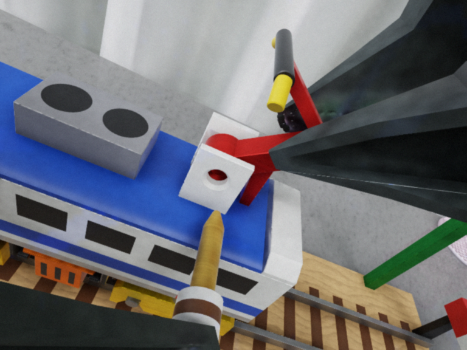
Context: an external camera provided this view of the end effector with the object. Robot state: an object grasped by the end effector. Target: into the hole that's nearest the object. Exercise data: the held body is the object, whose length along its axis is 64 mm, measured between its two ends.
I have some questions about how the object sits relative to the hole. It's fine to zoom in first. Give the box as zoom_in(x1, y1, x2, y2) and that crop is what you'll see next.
zoom_in(140, 160, 280, 300)
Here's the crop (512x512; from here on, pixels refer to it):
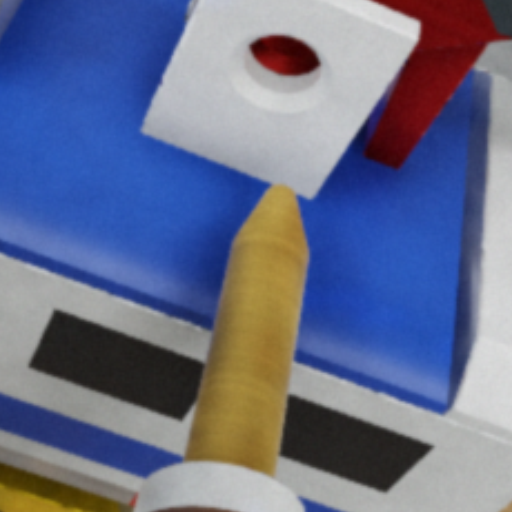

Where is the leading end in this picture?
[281, 194]

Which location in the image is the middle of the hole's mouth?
[280, 72]

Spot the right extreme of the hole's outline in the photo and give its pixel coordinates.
[326, 84]

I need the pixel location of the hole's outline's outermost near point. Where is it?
[288, 39]

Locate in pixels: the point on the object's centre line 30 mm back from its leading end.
[233, 445]

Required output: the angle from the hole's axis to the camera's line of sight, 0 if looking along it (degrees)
44.5°

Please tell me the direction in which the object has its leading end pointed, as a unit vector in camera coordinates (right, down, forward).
[0.10, -0.63, 0.77]

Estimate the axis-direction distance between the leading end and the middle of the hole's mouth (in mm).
9.5 mm

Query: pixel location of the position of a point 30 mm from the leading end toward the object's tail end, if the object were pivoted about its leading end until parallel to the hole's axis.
[217, 451]

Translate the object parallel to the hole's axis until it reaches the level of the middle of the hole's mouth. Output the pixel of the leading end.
[296, 131]

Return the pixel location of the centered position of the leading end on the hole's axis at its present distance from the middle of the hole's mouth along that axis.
[263, 135]

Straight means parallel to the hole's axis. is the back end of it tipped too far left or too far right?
right

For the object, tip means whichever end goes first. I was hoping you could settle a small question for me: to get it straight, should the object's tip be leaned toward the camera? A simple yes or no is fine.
Yes

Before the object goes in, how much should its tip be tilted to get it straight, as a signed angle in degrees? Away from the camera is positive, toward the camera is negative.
-3.2°

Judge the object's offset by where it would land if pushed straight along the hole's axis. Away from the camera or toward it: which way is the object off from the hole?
away
